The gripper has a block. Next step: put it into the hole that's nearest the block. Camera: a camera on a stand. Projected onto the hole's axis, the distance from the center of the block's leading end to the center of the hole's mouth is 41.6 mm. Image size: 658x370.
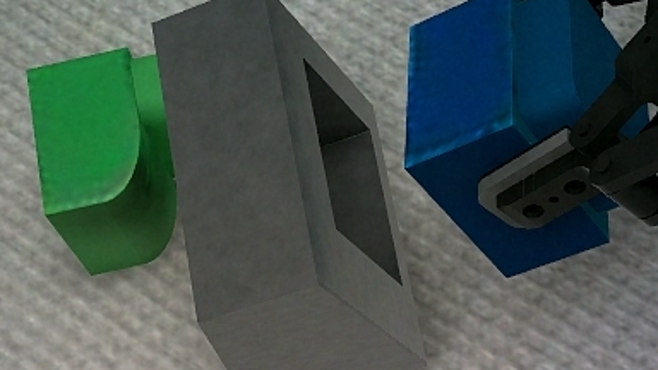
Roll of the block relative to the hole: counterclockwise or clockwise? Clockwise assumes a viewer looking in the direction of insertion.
clockwise

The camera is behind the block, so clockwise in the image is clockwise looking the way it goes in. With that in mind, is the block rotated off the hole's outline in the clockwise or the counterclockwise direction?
It's rotated off in the clockwise direction.

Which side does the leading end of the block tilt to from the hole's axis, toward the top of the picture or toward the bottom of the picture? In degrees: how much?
3° down

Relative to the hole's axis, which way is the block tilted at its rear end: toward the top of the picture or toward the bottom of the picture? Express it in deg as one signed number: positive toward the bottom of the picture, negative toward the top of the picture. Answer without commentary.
-3

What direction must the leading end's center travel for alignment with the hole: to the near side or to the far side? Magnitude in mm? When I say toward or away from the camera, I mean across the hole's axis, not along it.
Can't tell exactly from this view: probably between 19.0 mm to the far side and 30.0 mm to the far side. I'd look again from closer, or from another side.

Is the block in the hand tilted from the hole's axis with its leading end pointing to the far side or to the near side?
far side

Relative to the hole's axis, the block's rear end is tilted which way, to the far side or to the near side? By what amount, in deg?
12° to the near side
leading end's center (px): (458, 153)
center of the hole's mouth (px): (354, 175)
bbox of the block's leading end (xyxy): [403, 26, 506, 279]
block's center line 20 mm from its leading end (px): (511, 132)
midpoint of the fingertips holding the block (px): (499, 122)
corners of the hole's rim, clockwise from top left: (302, 56), (370, 129), (402, 286), (335, 229)
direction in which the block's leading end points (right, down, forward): [-0.83, 0.30, 0.47]
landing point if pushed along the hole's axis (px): (342, 191)
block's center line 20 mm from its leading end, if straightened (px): (515, 134)
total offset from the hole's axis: 21.7 mm
